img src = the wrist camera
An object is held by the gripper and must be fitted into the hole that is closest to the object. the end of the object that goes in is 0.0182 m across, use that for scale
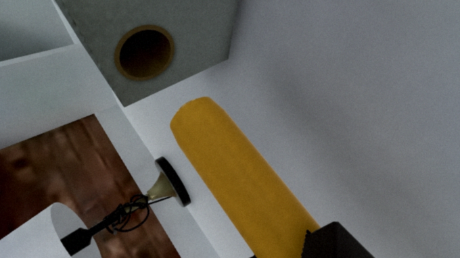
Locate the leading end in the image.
(188, 110)
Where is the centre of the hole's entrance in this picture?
(146, 55)
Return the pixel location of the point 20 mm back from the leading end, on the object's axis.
(226, 159)
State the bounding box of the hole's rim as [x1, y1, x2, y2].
[119, 29, 170, 77]
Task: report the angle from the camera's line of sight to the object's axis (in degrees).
65°
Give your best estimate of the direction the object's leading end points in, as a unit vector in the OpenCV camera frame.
[-0.60, -0.78, 0.19]
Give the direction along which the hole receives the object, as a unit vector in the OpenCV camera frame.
[-0.60, -0.76, 0.25]
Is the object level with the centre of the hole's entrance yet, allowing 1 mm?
no
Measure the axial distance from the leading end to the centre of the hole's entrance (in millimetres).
29.8 mm
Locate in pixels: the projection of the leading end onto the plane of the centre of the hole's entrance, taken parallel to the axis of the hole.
(142, 50)
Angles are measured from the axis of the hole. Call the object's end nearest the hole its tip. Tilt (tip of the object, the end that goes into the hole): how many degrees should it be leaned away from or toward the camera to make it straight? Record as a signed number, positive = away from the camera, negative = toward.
3°
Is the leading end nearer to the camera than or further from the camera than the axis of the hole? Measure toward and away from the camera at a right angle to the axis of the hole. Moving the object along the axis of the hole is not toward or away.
nearer
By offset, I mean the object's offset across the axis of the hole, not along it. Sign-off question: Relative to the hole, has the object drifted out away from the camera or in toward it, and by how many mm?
In toward the camera, 3.1 mm
